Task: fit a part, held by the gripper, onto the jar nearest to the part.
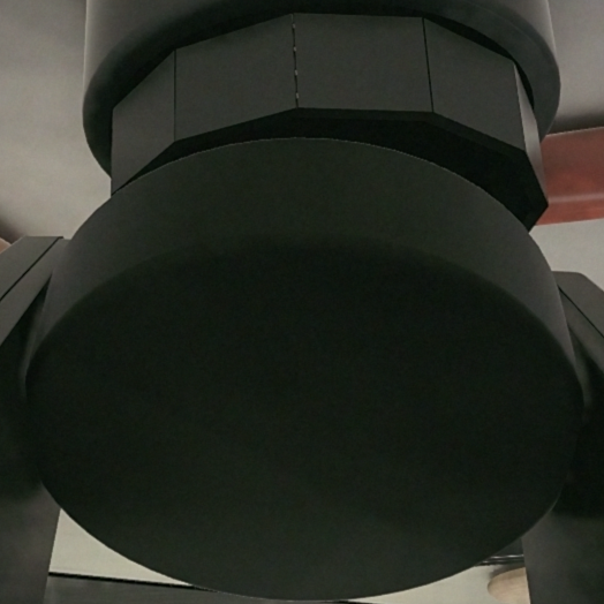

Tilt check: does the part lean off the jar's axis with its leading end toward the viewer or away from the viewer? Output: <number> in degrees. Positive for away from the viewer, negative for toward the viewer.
23
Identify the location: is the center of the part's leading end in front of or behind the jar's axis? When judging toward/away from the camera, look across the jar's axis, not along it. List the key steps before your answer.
Leading end at (298, 345), jar at (323, 228)
Gap along the axis ≈ 11.1 mm
Pushed straight on, it lands at (293, 239)
Its miss has a component of 9.4 px away from the viewer
Scale that way ≈ 4.7 px/mm
Offset = 9.4 / 4.7 = 2.0 mm
So: behind
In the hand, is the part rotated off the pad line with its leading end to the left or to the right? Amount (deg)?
0°
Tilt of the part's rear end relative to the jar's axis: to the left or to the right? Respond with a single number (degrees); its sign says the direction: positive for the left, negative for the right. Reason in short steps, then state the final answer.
Leading end at (298, 345)
10 mm back along its center line: (296, 428)
If it were straight, that would be at (302, 449)
The difference has a component of 4.0 px to the left
At about 11.36 px/mm, that's 4.0 / 11.36 = 0.4 mm
Its rear end leans asin(0.4 / 10) = 2° that way, so its leading end points to the right
So: 2
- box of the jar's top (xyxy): [109, 108, 543, 311]
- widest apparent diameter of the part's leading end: 514 px
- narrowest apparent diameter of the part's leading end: 363 px
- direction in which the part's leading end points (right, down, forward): [0.07, -0.69, 0.72]
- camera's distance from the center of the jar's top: 10.4 cm
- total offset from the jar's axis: 3.6 mm
